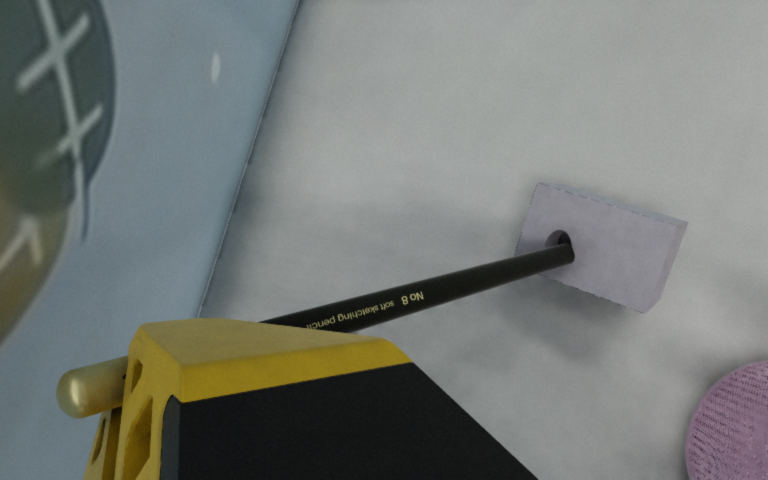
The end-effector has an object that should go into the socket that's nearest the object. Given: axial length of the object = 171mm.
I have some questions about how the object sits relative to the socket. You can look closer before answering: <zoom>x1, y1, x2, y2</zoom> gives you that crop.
<zoom>520, 200, 620, 300</zoom>
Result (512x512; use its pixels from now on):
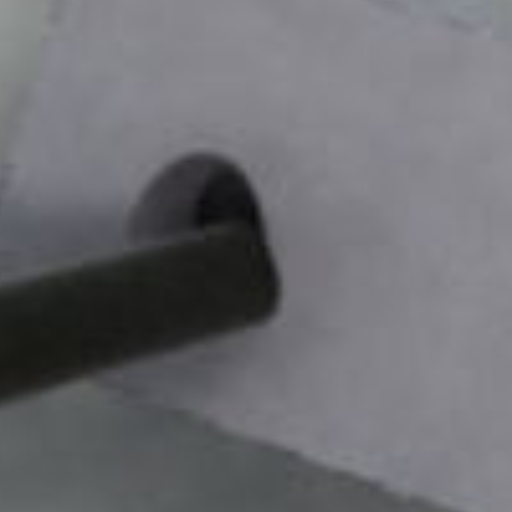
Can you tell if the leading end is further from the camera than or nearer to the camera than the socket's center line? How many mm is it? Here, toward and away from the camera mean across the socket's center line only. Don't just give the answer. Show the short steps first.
Leading end at [230, 278], socket at [197, 224]
Gap along the axis ≈ 3.3 mm
Pushed straight in, it lands at [243, 274]
Its miss has a component of 31.0 px nearer to the camera
Scale that way ≈ 14.69 px/mm
Offset = 31.0 / 14.69 = 2.1 mm
Answer: nearer, 2.1 mm
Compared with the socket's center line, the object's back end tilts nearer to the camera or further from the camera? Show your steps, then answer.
If it were straight, the object would be seen about 15° from end-on
It's seen about 25° from end-on
Its back end leans 25 - 15 = 10° further from the camera, so its leading end points nearer to the camera
Answer: further
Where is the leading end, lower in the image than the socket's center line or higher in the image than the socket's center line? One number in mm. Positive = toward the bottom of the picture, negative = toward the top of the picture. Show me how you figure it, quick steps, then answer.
Leading end at [230, 278], socket at [197, 224]
Gap along the axis ≈ 3.3 mm
Pushed straight in, it lands at [243, 274]
Its miss has a component of 60.0 px toward the bottom of the picture
Scale that way ≈ 14.78 px/mm
Offset = 60.0 / 14.78 = 4.1 mm
Answer: 4.1
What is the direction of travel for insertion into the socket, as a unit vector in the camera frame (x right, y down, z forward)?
[0.50, -0.05, 0.87]
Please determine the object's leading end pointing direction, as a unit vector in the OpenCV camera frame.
[0.64, -0.11, 0.76]
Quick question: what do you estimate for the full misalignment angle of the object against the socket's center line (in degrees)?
10 degrees
